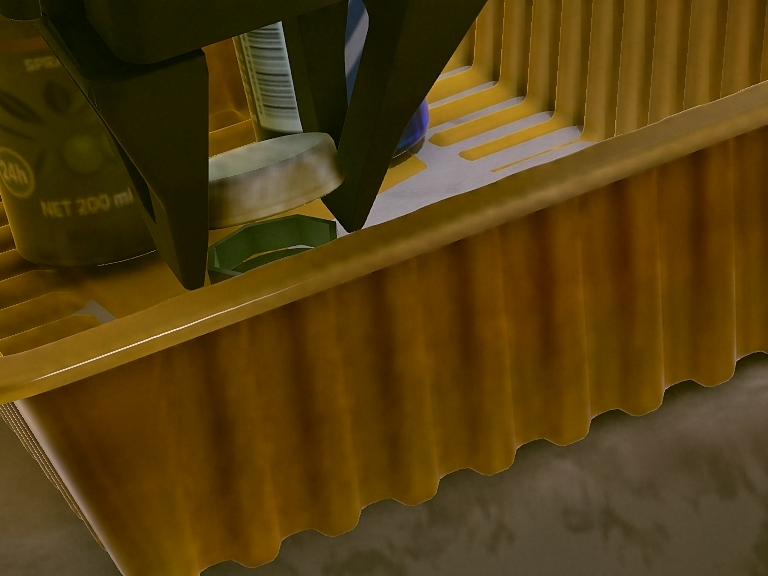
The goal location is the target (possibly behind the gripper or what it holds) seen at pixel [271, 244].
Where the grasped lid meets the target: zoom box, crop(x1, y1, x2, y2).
crop(110, 90, 380, 360)
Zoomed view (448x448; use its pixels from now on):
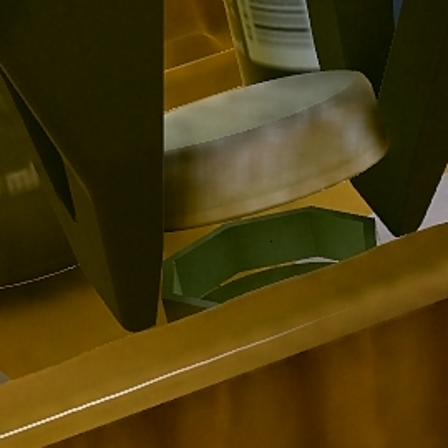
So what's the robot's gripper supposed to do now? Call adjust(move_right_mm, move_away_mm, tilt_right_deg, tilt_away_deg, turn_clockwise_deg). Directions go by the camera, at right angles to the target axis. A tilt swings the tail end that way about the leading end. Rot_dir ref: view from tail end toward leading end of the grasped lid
adjust(-0.4, 2.2, 3, -11, 0)
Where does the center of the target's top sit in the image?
(268,256)
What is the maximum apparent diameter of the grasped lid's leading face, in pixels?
283 px
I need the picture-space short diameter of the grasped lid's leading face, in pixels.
52 px
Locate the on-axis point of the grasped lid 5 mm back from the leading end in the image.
(243,146)
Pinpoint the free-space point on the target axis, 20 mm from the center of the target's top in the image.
(231,99)
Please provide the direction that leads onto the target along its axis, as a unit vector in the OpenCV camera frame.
[0.20, 0.89, 0.41]
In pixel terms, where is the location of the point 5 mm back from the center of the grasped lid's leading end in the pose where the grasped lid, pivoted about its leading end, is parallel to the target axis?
(246,147)
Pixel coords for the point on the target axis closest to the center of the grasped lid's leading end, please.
(250,181)
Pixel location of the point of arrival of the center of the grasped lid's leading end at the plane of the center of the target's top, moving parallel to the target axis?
(273,262)
